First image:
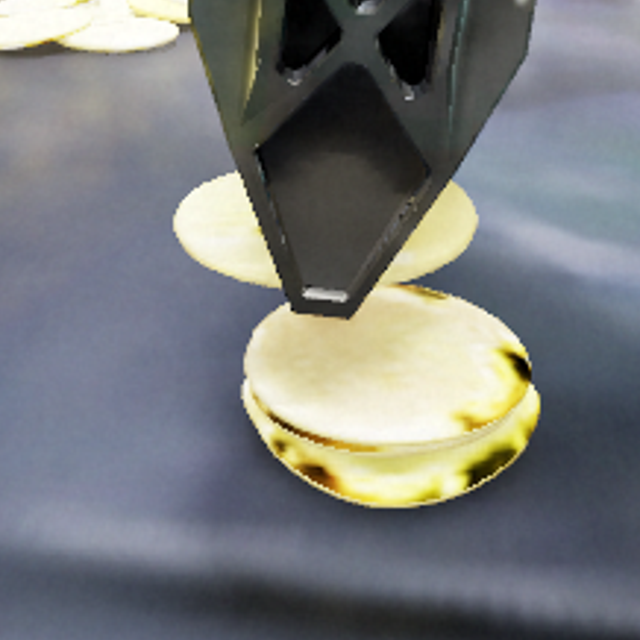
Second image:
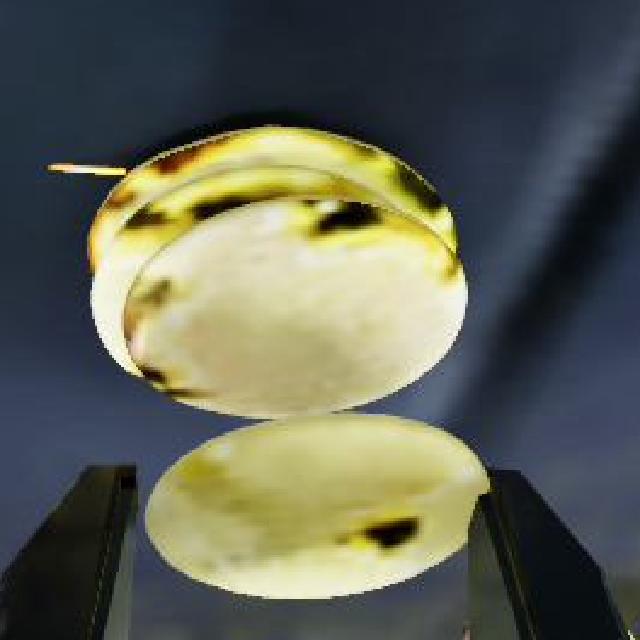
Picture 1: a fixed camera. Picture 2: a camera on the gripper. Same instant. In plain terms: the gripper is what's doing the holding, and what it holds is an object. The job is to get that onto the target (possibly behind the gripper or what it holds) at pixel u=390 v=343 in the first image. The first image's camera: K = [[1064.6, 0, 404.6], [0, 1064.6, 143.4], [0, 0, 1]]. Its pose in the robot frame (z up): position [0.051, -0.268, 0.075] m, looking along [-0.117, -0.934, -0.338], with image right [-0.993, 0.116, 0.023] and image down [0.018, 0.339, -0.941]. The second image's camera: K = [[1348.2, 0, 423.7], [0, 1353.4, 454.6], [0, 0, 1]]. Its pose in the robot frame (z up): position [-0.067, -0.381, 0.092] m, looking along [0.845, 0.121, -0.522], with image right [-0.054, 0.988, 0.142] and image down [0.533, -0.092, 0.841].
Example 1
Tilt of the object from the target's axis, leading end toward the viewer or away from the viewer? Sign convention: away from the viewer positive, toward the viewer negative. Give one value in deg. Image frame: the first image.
-0.6
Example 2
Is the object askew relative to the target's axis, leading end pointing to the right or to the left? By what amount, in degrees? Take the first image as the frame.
0.7° right
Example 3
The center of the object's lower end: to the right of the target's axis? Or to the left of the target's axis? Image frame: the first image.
left
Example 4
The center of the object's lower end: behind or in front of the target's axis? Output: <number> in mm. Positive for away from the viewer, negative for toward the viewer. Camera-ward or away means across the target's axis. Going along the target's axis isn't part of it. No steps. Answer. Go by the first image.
-1
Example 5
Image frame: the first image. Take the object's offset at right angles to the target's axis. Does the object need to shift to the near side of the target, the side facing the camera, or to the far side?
far
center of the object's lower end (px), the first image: (327, 231)
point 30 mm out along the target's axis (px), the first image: (395, 97)
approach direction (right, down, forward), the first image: [-0.02, 0.94, 0.34]
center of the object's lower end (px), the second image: (318, 496)
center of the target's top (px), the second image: (296, 329)
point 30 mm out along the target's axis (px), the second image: (328, 606)
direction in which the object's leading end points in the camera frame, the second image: [-0.13, -0.85, 0.51]
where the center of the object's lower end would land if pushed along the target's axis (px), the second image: (303, 372)
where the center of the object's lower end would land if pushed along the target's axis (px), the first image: (327, 348)
